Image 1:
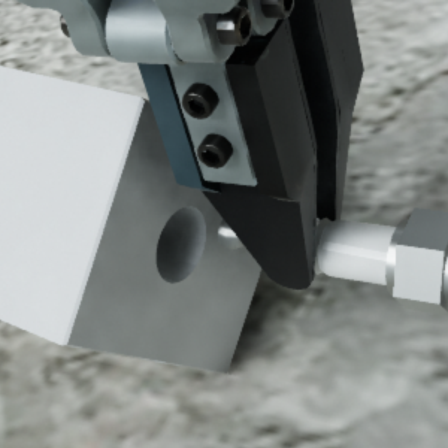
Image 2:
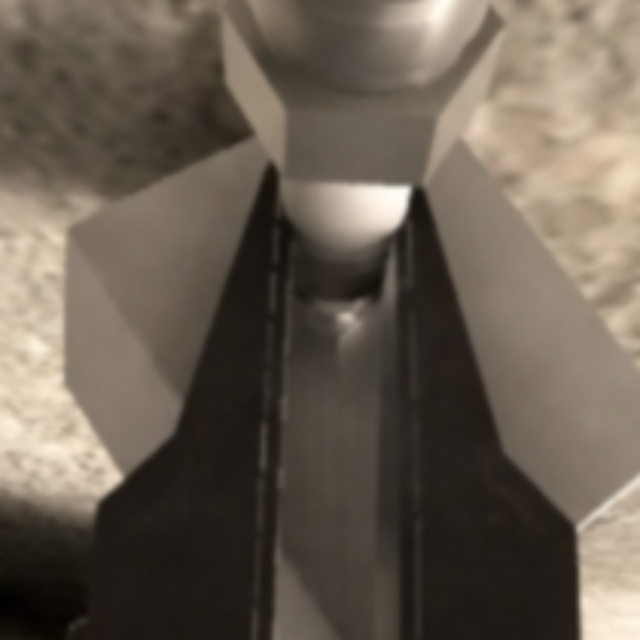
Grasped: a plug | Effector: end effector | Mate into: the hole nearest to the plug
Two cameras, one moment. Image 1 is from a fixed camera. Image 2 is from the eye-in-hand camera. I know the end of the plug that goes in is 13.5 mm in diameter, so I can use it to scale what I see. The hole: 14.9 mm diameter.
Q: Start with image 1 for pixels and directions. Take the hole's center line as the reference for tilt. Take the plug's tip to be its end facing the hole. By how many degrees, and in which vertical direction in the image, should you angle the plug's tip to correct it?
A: 7.6° up
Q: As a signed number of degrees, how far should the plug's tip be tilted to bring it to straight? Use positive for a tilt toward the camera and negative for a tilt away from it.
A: -7.7°
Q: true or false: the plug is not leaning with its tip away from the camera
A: true
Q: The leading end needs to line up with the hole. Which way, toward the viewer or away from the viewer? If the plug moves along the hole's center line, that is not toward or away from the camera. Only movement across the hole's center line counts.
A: toward
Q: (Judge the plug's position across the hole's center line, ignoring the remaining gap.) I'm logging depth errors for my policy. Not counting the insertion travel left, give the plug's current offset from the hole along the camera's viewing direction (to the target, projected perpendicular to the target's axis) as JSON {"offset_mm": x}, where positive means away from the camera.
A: {"offset_mm": 8.1}
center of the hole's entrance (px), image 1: (181, 245)
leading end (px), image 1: (224, 231)
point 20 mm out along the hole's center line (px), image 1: (269, 272)
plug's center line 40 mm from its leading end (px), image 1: (433, 262)
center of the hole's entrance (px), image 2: (408, 362)
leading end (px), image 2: (332, 310)
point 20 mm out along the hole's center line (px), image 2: (475, 279)
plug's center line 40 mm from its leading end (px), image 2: (360, 52)
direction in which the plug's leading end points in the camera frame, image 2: [-0.08, 0.47, 0.88]
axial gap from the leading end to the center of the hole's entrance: 2.9 mm
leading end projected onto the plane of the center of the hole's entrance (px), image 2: (325, 321)
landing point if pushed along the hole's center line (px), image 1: (212, 228)
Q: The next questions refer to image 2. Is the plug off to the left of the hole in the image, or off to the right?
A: It's off to the left.
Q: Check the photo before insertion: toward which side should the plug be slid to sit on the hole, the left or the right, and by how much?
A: The right, 8.7 mm
